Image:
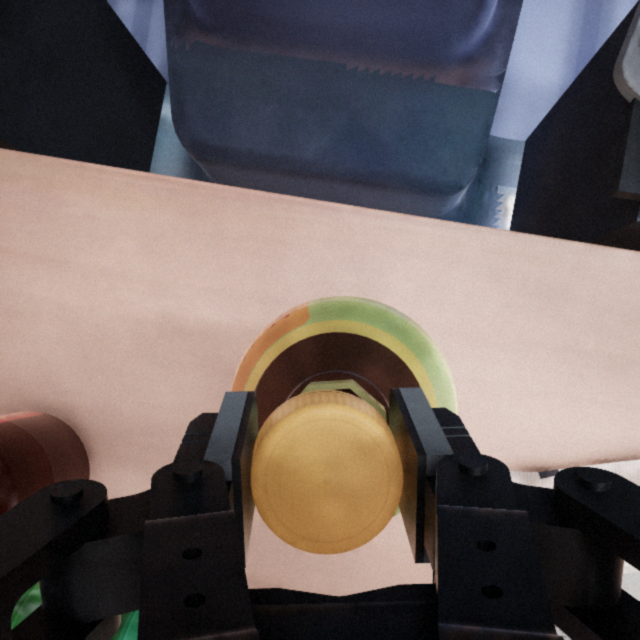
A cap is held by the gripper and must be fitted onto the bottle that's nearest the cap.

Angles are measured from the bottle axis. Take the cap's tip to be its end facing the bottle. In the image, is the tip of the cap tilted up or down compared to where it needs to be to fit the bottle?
up
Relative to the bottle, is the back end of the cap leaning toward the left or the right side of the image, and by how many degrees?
Toward the right side, 5 degrees
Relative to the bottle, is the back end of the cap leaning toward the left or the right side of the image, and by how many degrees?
Toward the right side, 5 degrees
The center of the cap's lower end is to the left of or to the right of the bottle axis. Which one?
left
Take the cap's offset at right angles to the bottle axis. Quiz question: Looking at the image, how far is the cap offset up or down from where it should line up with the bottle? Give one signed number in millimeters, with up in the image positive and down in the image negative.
-4 mm
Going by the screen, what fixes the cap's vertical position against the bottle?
Bring it higher
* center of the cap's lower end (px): [325, 460]
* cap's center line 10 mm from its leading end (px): [326, 472]
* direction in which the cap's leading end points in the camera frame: [-0.02, -0.04, 1.00]
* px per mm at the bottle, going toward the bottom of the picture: 4.4
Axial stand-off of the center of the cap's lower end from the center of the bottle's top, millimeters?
Can't tell exactly when looking along the axis: about 0 to 12 mm. A side view would settle it.
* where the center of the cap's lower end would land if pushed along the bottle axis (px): [326, 456]
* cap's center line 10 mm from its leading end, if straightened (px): [322, 468]
